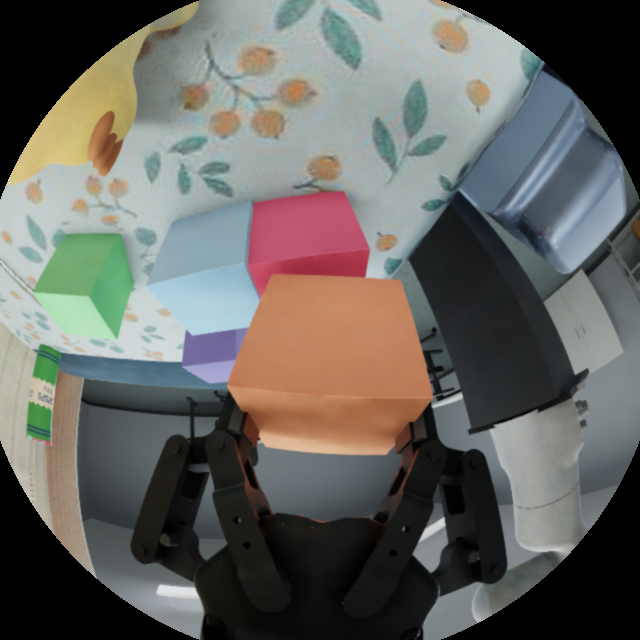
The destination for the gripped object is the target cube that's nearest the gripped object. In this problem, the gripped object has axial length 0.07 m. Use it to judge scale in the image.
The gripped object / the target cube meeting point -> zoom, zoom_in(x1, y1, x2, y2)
zoom_in(190, 210, 460, 480)
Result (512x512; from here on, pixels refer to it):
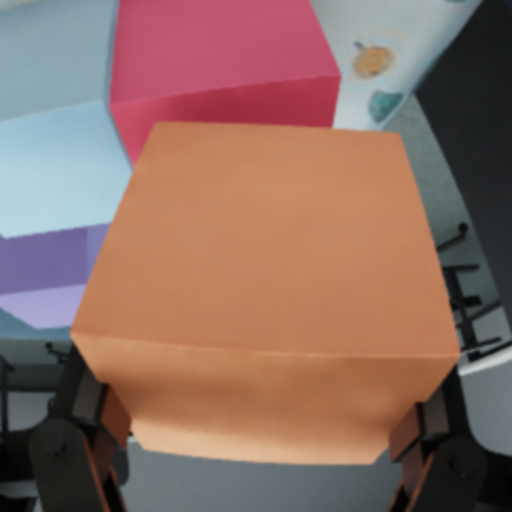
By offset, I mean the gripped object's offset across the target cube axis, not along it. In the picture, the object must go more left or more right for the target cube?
More left
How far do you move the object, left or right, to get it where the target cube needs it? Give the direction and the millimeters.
9.8 mm left
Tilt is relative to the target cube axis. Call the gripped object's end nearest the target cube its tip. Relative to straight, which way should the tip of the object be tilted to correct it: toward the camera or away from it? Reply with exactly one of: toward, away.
toward
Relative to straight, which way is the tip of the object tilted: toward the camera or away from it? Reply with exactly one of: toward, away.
away
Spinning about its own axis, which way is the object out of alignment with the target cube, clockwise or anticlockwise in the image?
It's out clockwise.
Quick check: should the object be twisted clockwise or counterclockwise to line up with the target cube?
counterclockwise
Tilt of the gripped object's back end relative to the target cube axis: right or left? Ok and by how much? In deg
Left, 11°
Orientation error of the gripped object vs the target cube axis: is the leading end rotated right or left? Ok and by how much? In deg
Right, 11°
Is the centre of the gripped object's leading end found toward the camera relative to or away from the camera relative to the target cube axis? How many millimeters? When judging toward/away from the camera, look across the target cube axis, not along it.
Away, 1.6 mm
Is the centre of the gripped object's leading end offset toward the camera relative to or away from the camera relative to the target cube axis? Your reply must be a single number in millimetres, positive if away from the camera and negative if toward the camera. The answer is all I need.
1.6
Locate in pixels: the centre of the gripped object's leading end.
[273, 215]
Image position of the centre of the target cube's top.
[233, 158]
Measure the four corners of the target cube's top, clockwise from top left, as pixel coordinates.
[107, 105], [343, 73], [320, 196], [155, 220]
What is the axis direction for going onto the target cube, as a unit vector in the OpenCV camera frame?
[-0.14, -0.85, 0.50]
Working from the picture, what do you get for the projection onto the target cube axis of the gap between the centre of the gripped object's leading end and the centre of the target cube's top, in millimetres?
24.6 mm
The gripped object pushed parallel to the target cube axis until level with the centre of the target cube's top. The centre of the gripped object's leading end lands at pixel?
[261, 156]
